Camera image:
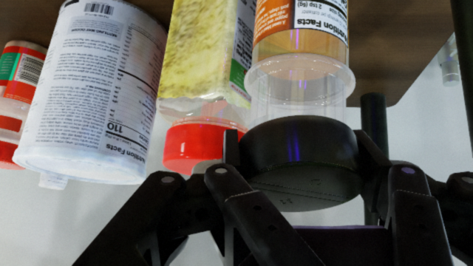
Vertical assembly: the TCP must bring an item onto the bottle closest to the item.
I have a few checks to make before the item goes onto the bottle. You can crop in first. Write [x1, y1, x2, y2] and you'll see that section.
[180, 50, 380, 250]
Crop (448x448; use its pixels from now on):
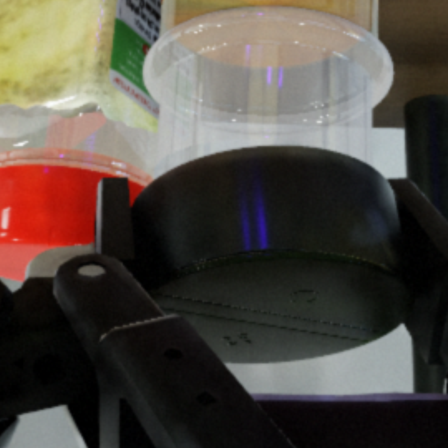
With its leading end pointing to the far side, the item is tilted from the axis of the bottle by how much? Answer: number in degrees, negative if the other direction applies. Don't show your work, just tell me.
12
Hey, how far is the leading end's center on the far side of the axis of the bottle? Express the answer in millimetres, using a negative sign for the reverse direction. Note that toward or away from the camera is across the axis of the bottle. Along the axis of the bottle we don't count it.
0
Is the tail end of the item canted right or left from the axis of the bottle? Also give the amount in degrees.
7 degrees right
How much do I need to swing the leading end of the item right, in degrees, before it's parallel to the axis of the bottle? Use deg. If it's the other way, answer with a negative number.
7
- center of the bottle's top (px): (264, 93)
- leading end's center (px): (258, 218)
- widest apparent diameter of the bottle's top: 238 px
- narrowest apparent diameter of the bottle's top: 106 px
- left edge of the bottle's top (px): (148, 91)
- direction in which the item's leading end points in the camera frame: [0.00, -0.85, 0.52]
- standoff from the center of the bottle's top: 29 mm
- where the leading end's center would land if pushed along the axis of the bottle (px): (262, 93)
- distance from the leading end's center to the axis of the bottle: 1 mm
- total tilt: 14 degrees
